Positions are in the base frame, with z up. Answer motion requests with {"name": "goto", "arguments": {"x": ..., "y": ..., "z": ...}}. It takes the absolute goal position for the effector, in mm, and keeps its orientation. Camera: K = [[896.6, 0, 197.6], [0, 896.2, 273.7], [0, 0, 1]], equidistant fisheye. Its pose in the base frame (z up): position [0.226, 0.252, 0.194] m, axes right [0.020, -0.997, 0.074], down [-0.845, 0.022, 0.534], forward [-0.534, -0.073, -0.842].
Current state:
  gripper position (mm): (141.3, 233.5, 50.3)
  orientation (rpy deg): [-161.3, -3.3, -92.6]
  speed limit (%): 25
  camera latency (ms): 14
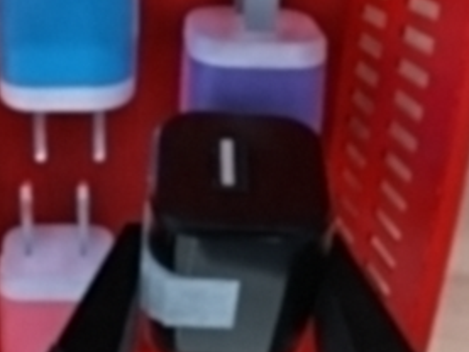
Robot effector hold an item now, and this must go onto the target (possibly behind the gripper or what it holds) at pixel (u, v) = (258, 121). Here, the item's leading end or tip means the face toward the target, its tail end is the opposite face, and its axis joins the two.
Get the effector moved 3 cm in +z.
{"name": "goto", "arguments": {"x": 141.3, "y": 233.5, "z": 80.3}}

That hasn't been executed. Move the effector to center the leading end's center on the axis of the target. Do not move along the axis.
{"name": "goto", "arguments": {"x": 151.4, "y": 227.6, "z": 50.3}}

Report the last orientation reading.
[-161.3, -3.3, -92.6]
